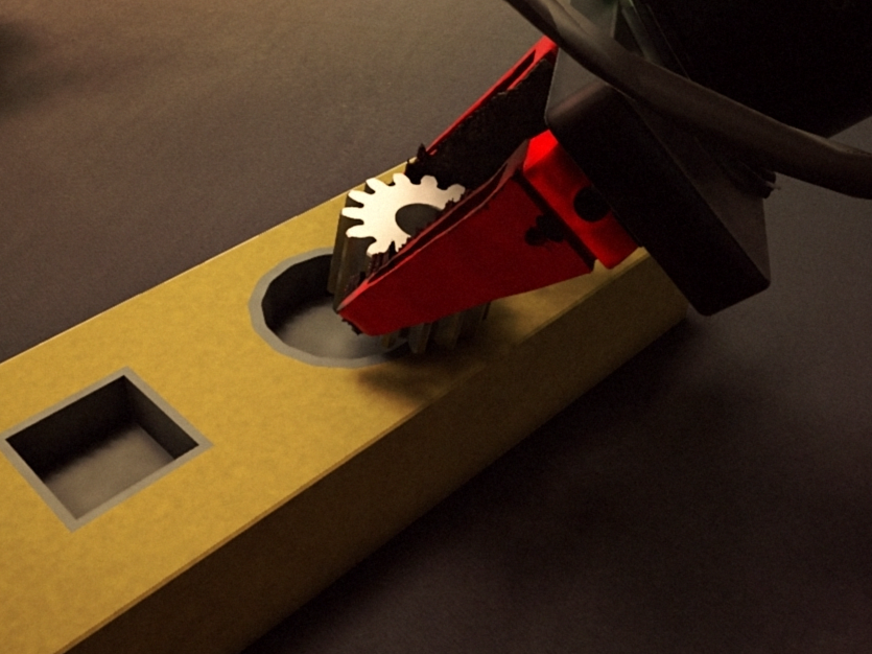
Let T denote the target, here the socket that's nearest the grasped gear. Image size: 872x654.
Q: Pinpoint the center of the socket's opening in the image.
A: [346, 302]
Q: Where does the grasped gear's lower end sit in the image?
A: [407, 298]
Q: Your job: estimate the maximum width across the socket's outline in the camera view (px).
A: 168 px
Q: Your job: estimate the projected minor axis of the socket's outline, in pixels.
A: 106 px
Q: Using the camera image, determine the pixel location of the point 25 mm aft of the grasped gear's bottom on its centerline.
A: [425, 222]
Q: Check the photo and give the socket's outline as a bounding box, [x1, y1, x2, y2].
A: [262, 252, 430, 358]
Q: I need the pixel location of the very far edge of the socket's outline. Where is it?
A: [348, 252]
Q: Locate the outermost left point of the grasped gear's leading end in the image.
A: [326, 288]
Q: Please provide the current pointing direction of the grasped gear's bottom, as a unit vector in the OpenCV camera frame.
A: [-0.15, 0.76, 0.63]
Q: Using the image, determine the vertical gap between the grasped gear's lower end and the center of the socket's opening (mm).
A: 3 mm
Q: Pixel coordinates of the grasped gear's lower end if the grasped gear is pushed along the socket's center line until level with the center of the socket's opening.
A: [406, 308]
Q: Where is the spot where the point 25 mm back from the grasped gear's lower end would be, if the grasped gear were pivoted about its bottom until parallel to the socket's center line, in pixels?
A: [408, 219]
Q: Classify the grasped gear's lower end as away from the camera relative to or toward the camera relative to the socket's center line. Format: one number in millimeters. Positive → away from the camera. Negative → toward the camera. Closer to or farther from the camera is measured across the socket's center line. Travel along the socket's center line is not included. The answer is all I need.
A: -2
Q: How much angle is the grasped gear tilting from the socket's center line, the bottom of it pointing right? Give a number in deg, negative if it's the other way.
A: -9.3
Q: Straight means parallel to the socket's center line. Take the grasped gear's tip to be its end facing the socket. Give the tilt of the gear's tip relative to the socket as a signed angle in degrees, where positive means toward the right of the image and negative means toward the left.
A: -9.3°
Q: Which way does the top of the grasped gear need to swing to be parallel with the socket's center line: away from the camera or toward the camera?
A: Away
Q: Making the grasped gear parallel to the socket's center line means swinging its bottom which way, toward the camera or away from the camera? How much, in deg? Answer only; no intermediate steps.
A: Toward, 2.0 degrees
